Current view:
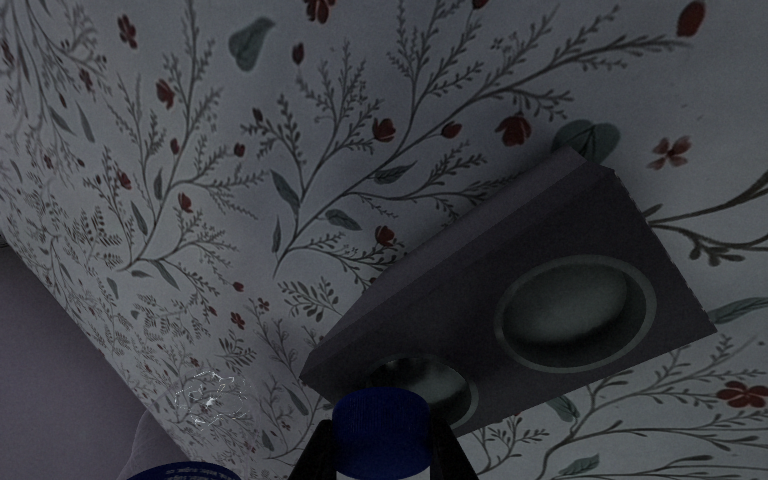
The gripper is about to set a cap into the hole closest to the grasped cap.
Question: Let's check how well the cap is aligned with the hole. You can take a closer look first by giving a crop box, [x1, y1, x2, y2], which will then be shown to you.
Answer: [260, 170, 570, 480]
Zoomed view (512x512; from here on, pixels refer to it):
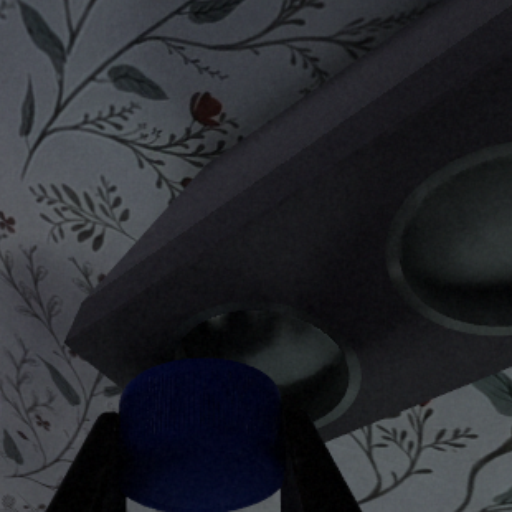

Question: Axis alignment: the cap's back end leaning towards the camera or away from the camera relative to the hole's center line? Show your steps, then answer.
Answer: If it were straight, the cap would be seen about 56° from end-on
It's seen about 63° from end-on
Its back end leans 63 - 56 = 7° away from the camera, so its leading end points towards the camera
=> Away
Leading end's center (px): (200, 403)
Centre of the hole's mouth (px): (259, 374)
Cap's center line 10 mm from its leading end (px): (201, 465)
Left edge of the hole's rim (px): (174, 364)
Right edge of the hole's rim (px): (348, 385)
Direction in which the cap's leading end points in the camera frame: [-0.03, -0.53, 0.85]
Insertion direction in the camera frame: [0.11, -0.42, 0.90]
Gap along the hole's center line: 7.1 mm
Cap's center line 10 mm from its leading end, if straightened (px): (193, 460)
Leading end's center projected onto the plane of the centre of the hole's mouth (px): (204, 369)
